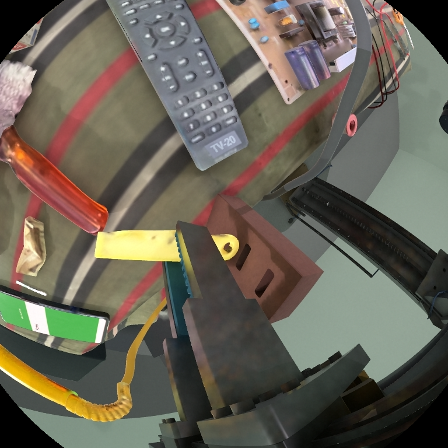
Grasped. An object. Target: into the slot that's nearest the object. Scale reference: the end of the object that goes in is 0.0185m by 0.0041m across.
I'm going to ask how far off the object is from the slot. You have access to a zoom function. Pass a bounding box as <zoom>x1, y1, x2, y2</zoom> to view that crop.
<zoom>130, 180, 280, 330</zoom>
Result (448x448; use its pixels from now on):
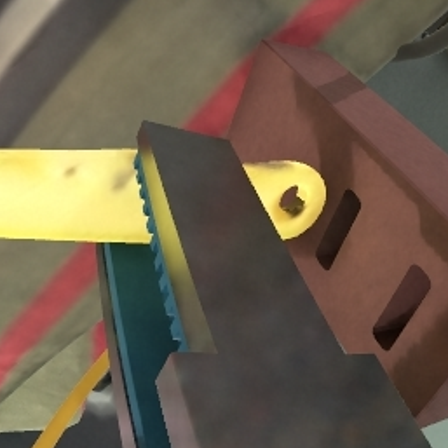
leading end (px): (320, 202)
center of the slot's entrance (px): (337, 230)
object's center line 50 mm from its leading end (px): (114, 199)
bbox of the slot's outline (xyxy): [315, 189, 361, 270]
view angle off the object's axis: 47°
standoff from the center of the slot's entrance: 4.9 mm
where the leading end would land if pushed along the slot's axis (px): (336, 202)
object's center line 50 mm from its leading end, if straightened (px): (106, 196)

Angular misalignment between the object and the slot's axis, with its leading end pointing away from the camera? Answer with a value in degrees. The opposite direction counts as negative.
+5

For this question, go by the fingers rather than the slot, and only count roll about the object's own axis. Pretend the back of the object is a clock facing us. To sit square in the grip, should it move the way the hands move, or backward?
It should move the way the hands move, 13°.

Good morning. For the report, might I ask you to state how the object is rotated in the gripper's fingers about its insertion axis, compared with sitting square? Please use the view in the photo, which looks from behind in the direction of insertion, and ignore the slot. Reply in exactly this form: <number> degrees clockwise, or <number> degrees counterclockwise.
13 degrees counterclockwise

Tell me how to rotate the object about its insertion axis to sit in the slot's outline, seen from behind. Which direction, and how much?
Clockwise, 9 degrees
